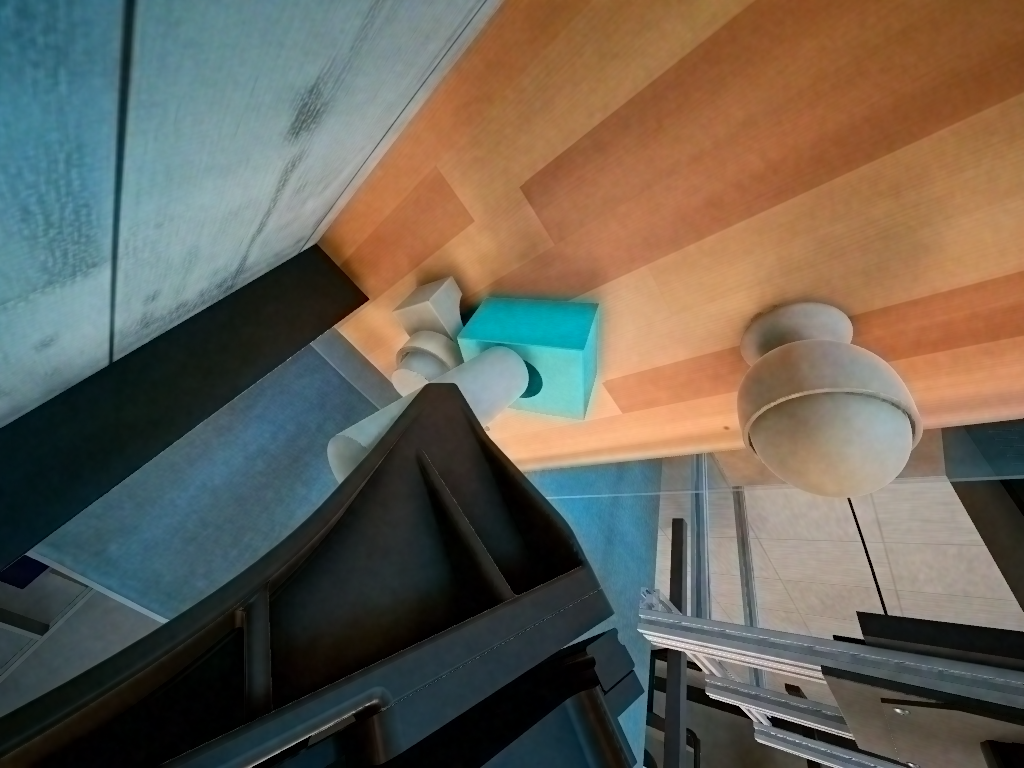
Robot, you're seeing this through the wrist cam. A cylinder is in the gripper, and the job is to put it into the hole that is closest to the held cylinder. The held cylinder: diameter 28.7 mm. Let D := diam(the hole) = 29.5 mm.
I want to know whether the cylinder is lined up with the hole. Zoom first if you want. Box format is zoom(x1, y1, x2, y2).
zoom(390, 280, 570, 460)
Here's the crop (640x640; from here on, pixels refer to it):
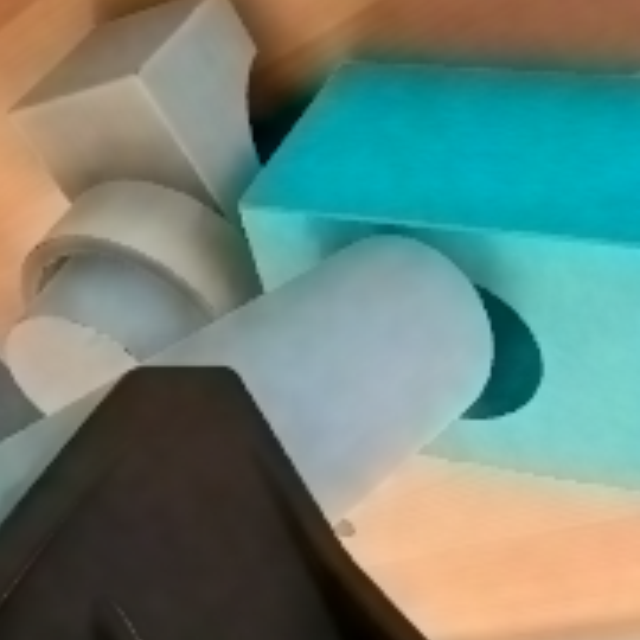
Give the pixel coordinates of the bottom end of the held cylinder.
[404, 330]
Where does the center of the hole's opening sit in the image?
[447, 349]
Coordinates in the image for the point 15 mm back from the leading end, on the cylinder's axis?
[348, 370]
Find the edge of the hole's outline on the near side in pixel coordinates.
[481, 286]
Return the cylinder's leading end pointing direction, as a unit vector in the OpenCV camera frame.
[0.48, -0.38, 0.79]
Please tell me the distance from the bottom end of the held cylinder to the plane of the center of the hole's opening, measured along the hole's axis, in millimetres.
5.1 mm
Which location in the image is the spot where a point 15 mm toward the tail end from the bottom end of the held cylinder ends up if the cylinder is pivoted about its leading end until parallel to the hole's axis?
[365, 403]
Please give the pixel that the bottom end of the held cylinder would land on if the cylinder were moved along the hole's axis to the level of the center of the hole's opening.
[416, 307]
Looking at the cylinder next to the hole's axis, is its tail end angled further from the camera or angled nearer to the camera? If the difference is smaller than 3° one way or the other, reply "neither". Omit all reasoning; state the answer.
nearer
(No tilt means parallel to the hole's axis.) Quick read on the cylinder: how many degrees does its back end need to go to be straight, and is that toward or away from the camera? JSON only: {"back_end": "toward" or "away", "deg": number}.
{"back_end": "away", "deg": 14}
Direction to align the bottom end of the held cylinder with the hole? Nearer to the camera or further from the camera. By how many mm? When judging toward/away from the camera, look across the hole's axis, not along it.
further, 5.0 mm
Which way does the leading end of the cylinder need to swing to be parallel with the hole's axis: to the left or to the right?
left
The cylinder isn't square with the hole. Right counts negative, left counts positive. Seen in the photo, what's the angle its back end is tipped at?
16°
